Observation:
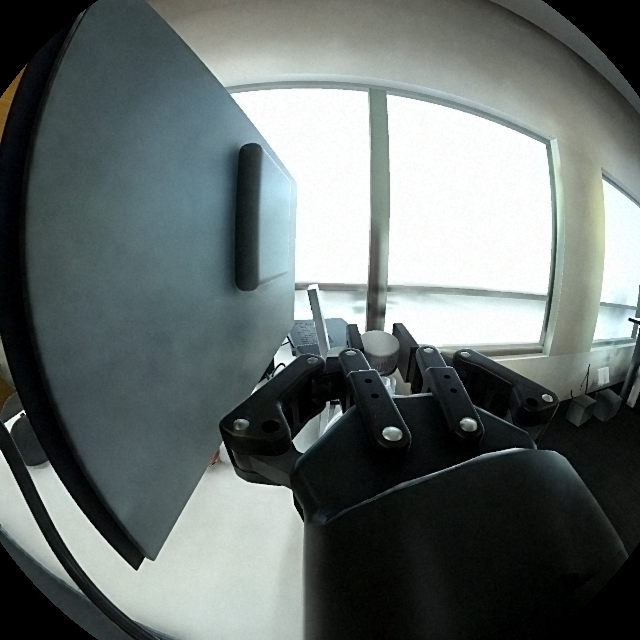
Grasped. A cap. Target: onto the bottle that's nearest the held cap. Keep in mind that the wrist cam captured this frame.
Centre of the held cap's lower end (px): (375, 362)
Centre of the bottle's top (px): (374, 380)
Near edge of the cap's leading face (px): (374, 378)
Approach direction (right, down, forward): [-0.02, 0.97, 0.24]
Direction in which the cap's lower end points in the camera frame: [0.01, 0.85, 0.53]
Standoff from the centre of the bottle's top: 9.9 mm
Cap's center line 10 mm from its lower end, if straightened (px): (377, 347)
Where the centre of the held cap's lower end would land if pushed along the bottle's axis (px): (374, 377)

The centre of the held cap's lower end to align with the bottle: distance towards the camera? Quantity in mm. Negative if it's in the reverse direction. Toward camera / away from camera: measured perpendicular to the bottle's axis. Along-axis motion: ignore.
4.9

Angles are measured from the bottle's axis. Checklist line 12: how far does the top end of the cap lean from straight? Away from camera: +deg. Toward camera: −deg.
-18.0°

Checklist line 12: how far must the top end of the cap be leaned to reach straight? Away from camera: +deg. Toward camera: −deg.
18.0°

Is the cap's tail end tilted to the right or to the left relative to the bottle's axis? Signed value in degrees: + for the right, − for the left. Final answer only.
2.3
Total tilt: 18.1°
